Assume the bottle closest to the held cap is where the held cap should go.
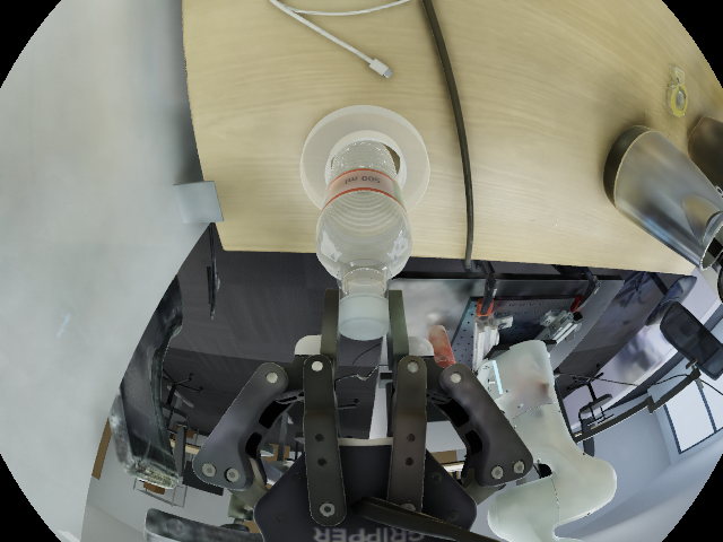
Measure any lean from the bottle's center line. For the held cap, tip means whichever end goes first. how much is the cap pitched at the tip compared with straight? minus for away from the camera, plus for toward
+7°
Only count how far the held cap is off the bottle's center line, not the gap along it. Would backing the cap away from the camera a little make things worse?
Yes
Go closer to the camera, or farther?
Closer.
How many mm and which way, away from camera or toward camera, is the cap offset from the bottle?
3 mm away from the camera.
